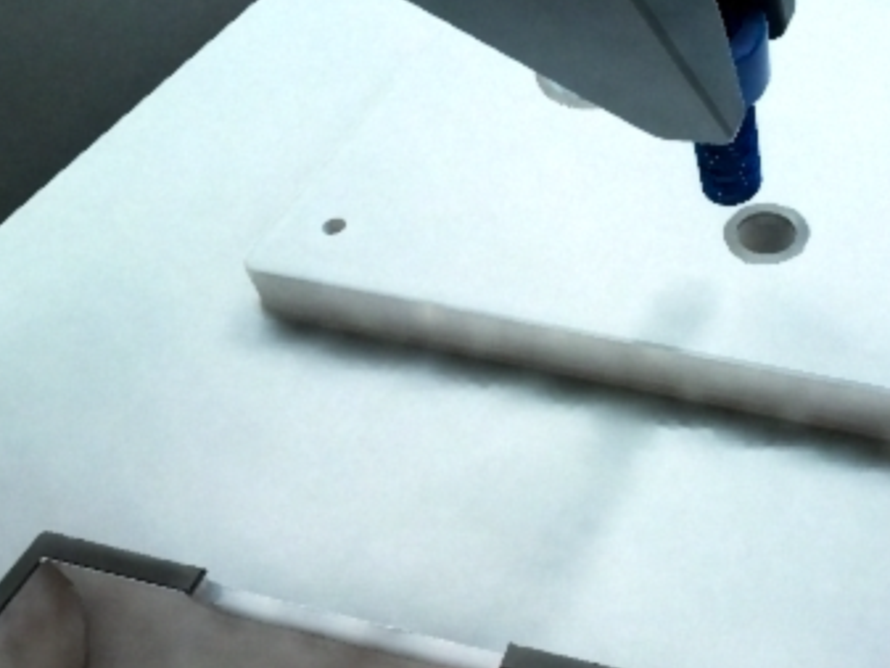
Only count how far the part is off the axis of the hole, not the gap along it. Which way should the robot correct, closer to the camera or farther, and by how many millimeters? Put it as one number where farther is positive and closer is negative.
+4 mm
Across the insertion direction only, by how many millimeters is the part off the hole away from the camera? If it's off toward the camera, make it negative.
-4 mm
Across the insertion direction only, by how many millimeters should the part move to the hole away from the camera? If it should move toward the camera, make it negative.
+4 mm
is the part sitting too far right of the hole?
no
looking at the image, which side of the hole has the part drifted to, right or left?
left
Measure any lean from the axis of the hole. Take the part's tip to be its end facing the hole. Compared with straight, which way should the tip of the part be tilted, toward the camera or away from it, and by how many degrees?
Toward the camera, 12°
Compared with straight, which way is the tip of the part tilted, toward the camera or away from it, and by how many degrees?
Away from the camera, 12°
